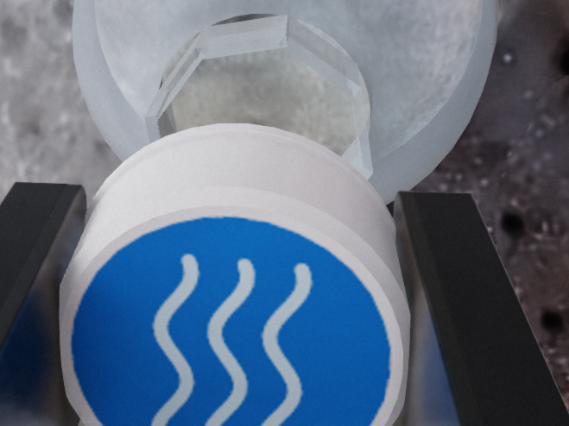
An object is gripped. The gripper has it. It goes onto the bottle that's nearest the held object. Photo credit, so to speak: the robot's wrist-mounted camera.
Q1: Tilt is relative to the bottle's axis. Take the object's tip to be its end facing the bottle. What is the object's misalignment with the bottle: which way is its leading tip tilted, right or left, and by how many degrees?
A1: Left, 2 degrees

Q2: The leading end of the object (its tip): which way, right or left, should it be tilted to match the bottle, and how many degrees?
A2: Right, 2°

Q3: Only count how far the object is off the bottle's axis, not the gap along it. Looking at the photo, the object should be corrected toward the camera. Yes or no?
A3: Yes

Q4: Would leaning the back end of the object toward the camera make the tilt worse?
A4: No

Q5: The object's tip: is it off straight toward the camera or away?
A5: Toward, by 2°.
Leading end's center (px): (236, 275)
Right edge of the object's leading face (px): (402, 300)
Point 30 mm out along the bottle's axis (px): (238, 268)
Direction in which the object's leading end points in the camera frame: [0.13, -0.33, 0.94]
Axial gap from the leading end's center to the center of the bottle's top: 18 mm
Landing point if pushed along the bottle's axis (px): (248, 199)
